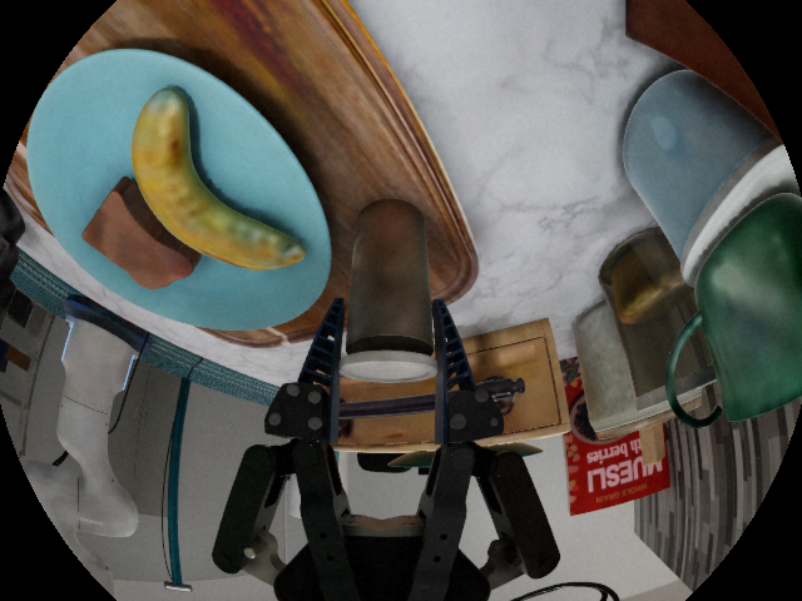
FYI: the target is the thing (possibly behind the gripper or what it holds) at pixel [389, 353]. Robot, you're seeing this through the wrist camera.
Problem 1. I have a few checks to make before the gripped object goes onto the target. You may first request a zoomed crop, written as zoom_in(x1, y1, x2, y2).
zoom_in(310, 270, 470, 430)
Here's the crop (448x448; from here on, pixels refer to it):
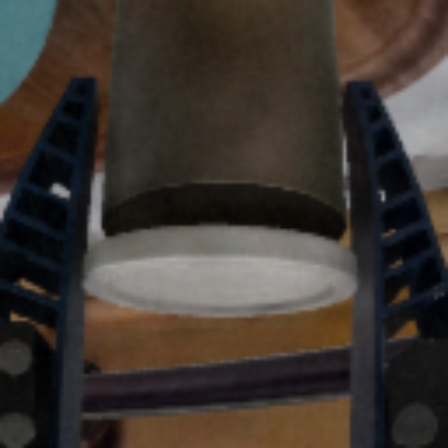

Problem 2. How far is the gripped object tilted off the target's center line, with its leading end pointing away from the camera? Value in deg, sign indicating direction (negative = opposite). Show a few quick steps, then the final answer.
Leading end at x=220, y=261
10 mm back along its center line: x=219, y=325
If it were straight, that would be at x=220, y=324
The difference has a component of 1.3 px further from the camera
At about 1.58 px/mm, that's 1.3 / 1.58 = 0.8 mm
Its rear end leans asin(0.8 / 10) = 5° that way, so its leading end points nearer to the camera
=> -5
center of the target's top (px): x=223, y=233
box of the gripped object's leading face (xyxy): [84, 223, 357, 289]
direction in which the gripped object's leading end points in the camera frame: [0.00, -0.90, 0.44]
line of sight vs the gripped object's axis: 76°
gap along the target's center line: 4.6 mm
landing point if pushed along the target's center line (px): x=220, y=234
